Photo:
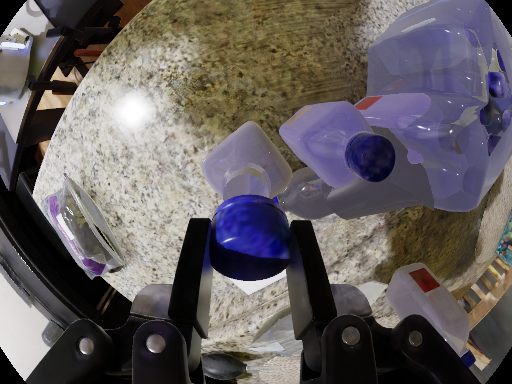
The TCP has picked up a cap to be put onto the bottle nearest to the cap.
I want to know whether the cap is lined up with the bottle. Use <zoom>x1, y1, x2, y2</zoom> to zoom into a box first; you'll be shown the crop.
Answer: <zoom>140, 130, 320, 310</zoom>
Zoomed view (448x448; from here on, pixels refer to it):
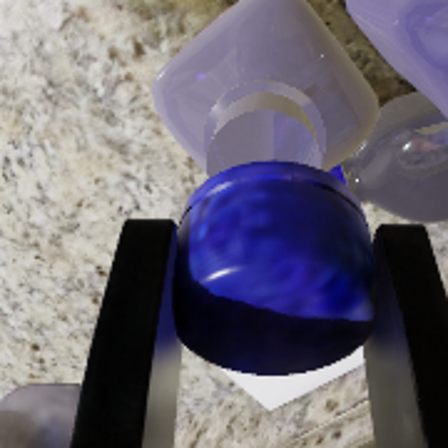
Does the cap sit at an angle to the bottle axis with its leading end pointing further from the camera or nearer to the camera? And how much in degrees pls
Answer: nearer, 15°
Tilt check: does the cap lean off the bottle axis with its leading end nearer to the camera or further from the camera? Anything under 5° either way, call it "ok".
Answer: nearer
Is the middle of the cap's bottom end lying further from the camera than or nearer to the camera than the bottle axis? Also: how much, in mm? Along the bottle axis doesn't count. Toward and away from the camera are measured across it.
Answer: nearer, 1.9 mm
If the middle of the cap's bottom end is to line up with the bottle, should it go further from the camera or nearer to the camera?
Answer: further
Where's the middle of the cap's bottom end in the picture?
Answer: x=273, y=235
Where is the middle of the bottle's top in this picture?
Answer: x=264, y=165
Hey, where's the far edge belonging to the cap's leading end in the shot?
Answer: x=273, y=294
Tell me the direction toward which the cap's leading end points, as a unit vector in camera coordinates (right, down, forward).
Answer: [-0.03, -0.59, 0.81]
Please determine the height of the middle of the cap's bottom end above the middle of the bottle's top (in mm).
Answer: 34.5 mm
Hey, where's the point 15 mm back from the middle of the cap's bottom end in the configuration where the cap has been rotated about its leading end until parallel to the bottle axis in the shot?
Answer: x=274, y=290
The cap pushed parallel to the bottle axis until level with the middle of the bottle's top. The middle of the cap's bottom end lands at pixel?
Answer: x=271, y=157
